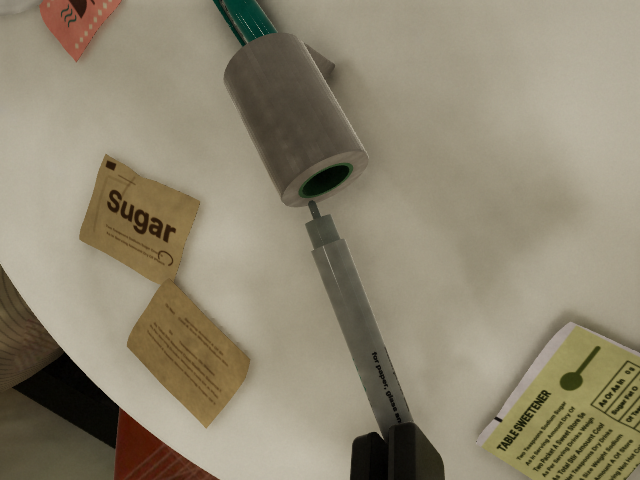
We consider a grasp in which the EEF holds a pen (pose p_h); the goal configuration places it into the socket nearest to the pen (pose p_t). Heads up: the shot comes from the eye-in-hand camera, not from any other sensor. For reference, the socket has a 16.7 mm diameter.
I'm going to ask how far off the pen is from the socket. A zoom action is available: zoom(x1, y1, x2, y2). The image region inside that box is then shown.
zoom(190, 100, 440, 350)
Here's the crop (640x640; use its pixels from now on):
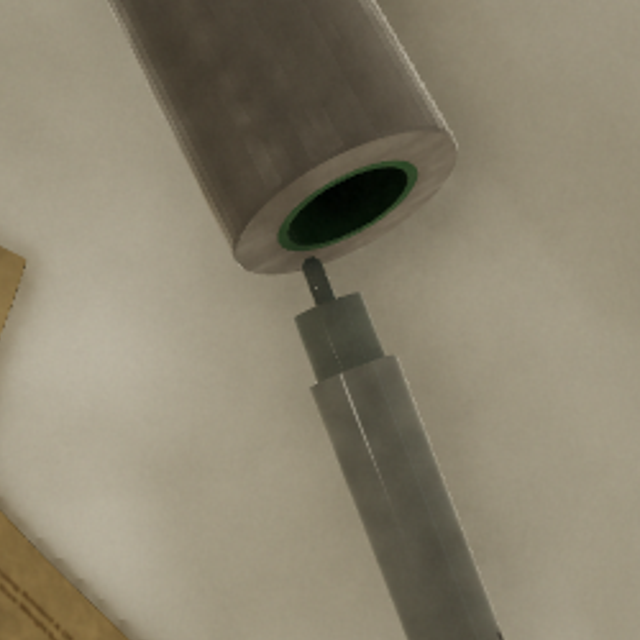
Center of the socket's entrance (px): (348, 207)
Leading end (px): (308, 257)
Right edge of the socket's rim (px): (407, 175)
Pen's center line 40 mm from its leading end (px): (424, 557)
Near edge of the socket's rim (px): (337, 183)
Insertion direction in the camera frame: [-0.44, -0.86, 0.27]
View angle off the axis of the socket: 68°
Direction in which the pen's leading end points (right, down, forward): [-0.36, -0.93, 0.07]
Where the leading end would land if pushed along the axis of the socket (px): (299, 240)
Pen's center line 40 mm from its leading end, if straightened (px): (457, 544)

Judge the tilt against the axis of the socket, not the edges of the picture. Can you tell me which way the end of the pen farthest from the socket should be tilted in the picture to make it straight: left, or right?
Right

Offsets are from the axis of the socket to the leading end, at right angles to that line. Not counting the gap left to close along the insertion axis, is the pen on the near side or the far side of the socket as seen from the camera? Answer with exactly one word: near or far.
far

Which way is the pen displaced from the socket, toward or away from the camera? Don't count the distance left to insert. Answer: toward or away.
away

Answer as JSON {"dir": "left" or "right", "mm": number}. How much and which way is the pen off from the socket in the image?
{"dir": "left", "mm": 7}

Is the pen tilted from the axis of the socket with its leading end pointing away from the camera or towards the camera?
Towards

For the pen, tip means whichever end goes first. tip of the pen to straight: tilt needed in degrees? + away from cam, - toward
+11°
